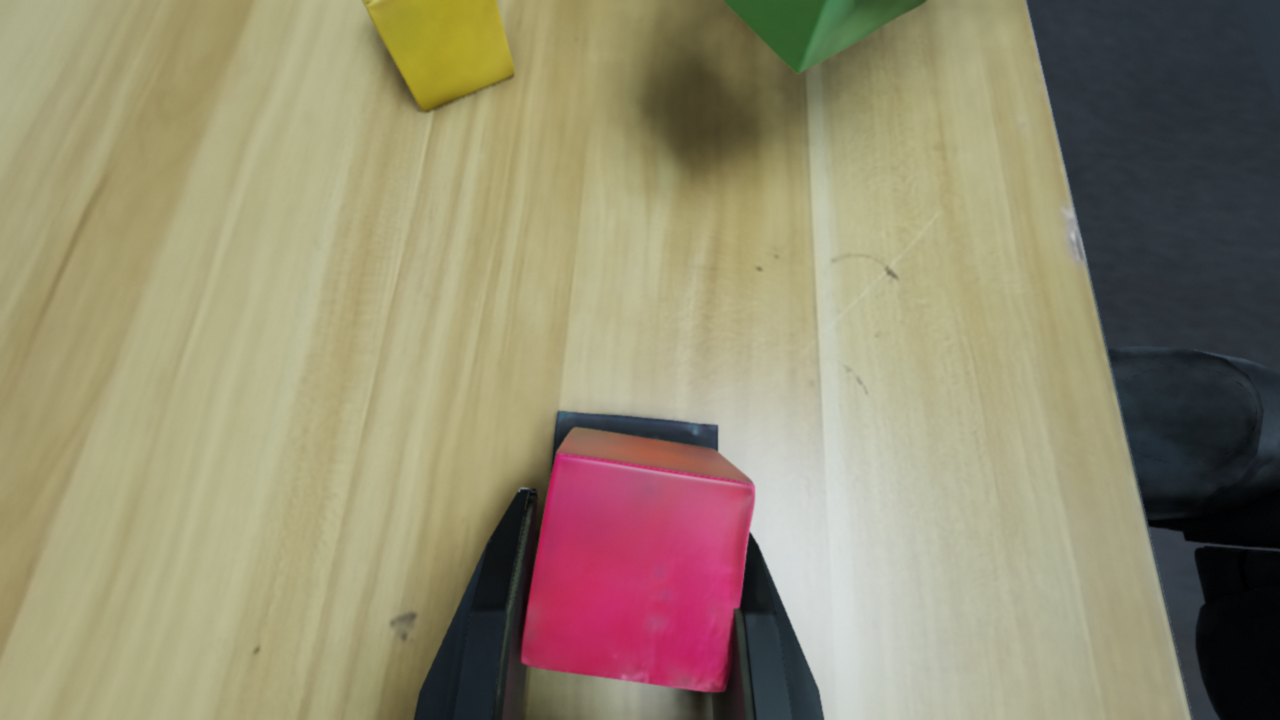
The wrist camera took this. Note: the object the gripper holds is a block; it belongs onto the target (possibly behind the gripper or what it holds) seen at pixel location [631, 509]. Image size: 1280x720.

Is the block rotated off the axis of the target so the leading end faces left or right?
Left
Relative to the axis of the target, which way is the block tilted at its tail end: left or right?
Right
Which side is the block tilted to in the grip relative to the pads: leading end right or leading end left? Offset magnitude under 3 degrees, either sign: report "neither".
neither
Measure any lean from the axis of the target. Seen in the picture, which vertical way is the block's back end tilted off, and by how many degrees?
Down, 14°
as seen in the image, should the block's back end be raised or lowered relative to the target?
it should be raised.
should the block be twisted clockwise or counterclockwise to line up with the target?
counterclockwise
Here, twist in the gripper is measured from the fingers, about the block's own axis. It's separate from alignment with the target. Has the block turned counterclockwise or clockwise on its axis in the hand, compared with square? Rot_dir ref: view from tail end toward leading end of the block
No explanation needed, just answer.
Clockwise
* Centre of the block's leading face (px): (633, 510)
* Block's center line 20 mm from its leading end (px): (637, 535)
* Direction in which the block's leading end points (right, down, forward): [-0.06, 0.04, 1.00]
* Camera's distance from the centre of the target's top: 14.0 cm
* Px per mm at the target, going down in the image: 3.7
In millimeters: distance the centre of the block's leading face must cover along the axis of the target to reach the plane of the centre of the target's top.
Hard to tell when looking along the axis: about 6 to 21 mm. A side view would settle it.
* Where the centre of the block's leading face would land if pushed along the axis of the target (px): (633, 509)
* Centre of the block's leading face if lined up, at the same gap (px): (631, 510)
